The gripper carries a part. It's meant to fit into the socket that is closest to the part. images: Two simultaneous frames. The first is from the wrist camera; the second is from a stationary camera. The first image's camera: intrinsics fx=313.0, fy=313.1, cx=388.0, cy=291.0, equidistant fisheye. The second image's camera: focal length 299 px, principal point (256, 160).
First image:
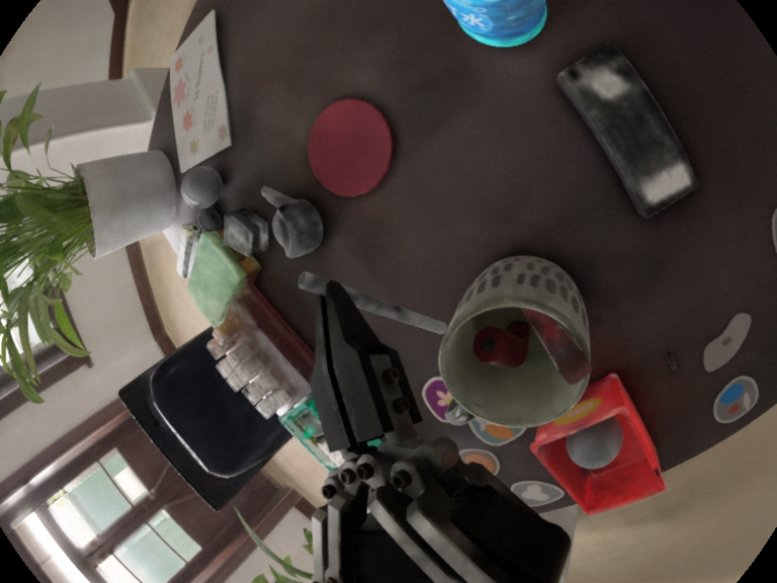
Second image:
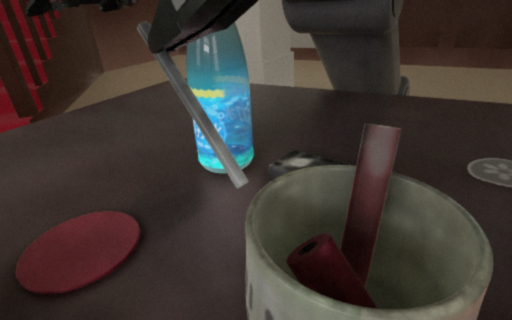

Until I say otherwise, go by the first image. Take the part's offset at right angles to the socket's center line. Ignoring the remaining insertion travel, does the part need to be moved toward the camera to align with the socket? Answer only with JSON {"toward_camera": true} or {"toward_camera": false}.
{"toward_camera": true}

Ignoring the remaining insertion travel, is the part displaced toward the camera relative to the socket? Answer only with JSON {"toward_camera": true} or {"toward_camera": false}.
{"toward_camera": false}

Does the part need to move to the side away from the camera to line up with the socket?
No
